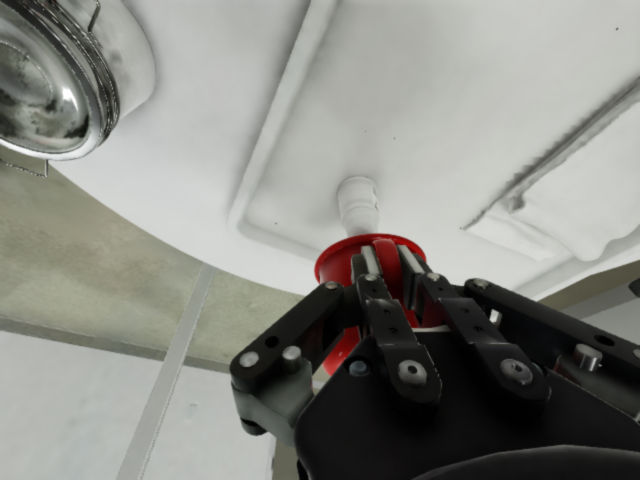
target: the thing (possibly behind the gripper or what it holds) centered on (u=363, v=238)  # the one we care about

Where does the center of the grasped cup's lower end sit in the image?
(368, 267)
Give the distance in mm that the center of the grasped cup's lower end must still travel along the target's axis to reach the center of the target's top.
35.0 mm
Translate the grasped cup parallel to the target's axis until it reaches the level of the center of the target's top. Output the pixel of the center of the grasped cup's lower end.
(364, 238)
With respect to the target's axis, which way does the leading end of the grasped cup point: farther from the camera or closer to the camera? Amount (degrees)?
Closer, 4°
